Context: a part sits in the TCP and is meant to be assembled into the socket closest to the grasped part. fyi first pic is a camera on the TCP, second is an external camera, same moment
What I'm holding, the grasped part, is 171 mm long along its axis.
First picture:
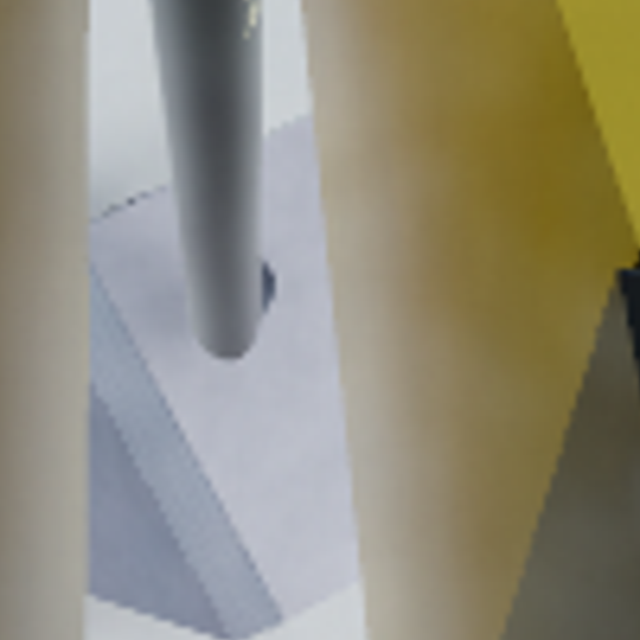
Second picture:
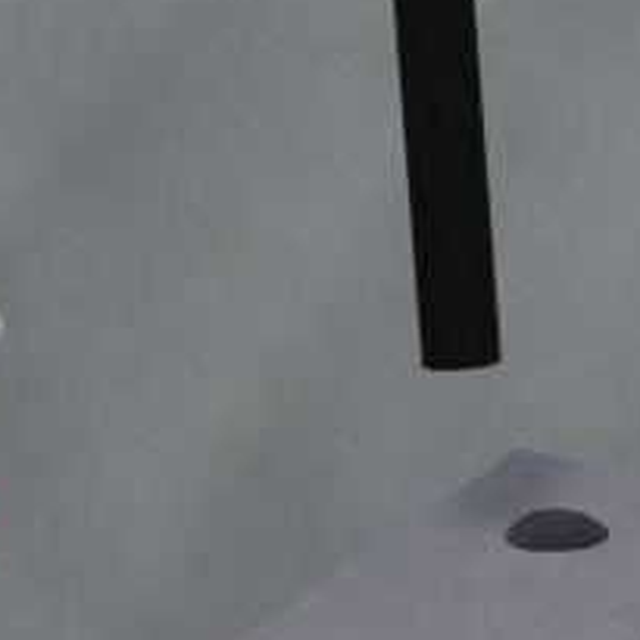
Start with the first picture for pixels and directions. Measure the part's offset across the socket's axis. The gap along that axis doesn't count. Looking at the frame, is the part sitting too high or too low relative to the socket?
Too low

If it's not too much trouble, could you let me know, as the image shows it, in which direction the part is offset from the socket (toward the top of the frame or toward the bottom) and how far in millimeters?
Toward the bottom of the frame, 8 mm

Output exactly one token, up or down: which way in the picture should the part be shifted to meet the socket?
up

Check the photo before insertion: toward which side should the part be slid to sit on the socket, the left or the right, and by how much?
The right, 3 mm

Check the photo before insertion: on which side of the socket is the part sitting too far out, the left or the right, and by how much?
The left, 3 mm

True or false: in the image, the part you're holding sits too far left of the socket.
True

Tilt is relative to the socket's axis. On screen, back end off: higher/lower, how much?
Higher, 2°

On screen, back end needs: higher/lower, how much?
Lower, 2°

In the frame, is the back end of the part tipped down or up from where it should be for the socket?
up

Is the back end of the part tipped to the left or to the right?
left

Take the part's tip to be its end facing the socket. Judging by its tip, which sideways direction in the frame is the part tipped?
Right
